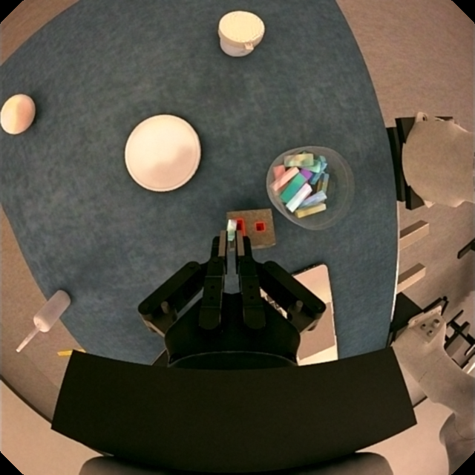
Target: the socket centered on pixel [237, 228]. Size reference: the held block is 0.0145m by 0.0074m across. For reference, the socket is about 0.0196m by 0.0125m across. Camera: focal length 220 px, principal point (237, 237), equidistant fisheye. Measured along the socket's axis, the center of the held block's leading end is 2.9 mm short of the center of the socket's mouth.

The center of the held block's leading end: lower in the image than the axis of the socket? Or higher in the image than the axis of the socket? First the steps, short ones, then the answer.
Leading end at (229, 234), socket at (237, 228)
Gap along the axis ≈ 2.9 mm
Pushed straight in, it lands at (229, 234)
Its miss has a component of 5.8 px toward the bottom of the picture
Scale that way ≈ 0.87 px/mm
Offset = 5.8 / 0.87 = 6.7 mm
Final answer: lower

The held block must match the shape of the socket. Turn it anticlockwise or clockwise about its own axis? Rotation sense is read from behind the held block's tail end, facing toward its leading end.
anticlockwise

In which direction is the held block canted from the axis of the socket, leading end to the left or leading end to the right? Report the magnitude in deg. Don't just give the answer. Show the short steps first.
Leading end at (229, 234)
30 mm back along its center line: (231, 229)
If it were straight, that would be at (230, 229)
The difference has a component of 0.6 px to the right
At about 1.02 px/mm, that's 0.6 / 1.02 = 0.6 mm
Its tail end leans asin(0.6 / 30) = 1° that way, so its leading end points to the left
Final answer: left, 1°
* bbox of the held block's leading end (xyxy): [225, 227, 233, 240]
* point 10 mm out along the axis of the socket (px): (238, 227)
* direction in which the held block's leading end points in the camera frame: [-0.09, 0.13, 0.99]
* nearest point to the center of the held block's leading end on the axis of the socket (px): (237, 228)
